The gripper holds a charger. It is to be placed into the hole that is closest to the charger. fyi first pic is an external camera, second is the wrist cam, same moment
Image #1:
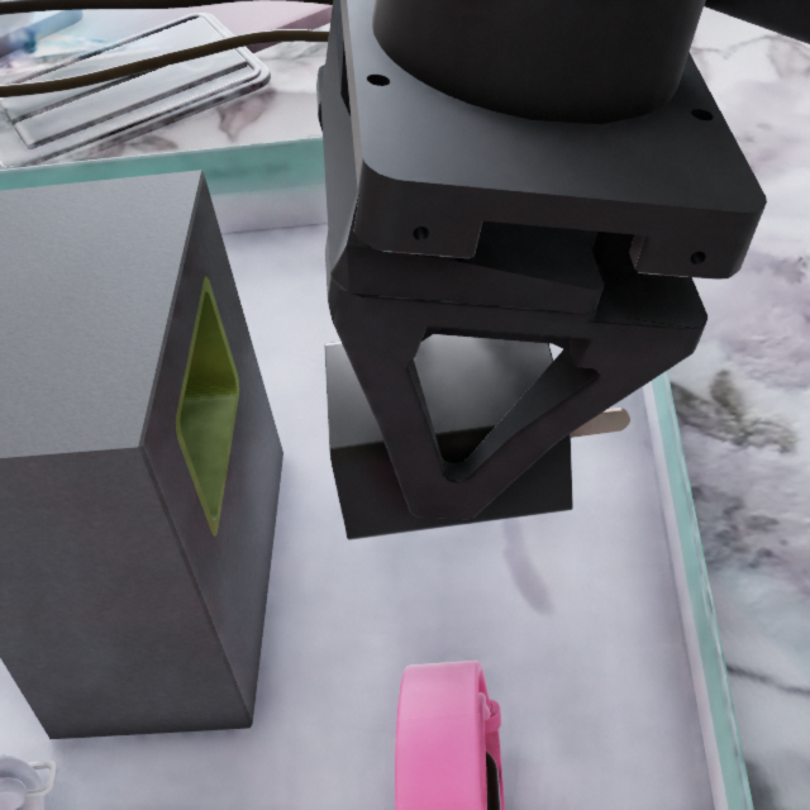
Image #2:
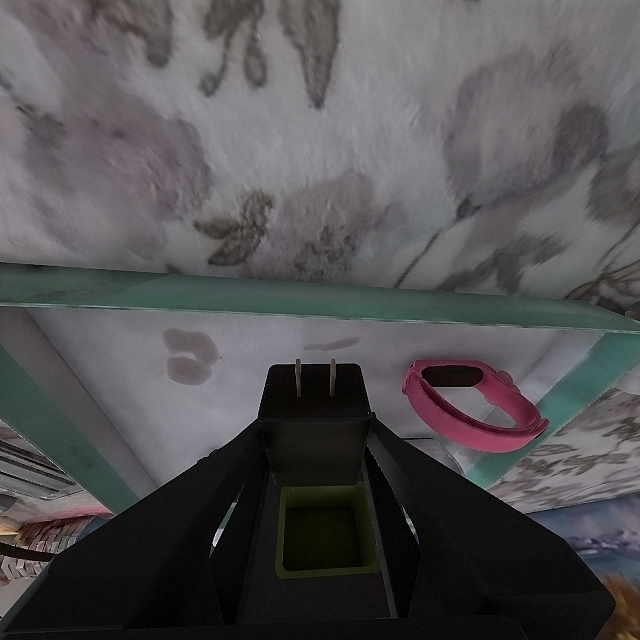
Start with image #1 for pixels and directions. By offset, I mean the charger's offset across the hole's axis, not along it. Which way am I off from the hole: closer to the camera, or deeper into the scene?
Deeper into the scene.
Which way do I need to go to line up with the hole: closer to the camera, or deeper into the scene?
Closer to the camera.
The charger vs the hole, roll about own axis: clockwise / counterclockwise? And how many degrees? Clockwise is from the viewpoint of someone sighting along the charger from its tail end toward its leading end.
Clockwise, 2 deg
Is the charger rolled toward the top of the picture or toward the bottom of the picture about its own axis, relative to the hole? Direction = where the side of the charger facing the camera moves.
Up
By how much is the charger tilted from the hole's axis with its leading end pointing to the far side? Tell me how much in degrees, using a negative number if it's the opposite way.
-5
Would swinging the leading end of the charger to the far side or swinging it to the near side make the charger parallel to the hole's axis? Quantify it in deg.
Far side, 5 deg
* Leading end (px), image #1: (334, 440)
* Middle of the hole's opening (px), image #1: (210, 403)
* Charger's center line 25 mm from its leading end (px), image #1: (442, 425)
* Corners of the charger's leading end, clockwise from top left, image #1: (322, 338), (340, 425), (347, 546), (328, 457)
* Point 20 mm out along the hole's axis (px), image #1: (301, 396)
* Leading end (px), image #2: (316, 454)
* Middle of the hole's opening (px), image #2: (327, 522)
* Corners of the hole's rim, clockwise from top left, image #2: (286, 487), (363, 485), (377, 565), (281, 571)
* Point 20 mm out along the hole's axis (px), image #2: (332, 508)
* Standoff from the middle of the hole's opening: 23 mm
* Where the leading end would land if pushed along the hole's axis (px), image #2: (312, 474)
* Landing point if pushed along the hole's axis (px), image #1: (236, 448)
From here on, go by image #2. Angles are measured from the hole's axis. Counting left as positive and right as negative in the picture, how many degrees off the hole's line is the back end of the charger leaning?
6°
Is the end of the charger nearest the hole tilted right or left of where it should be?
right
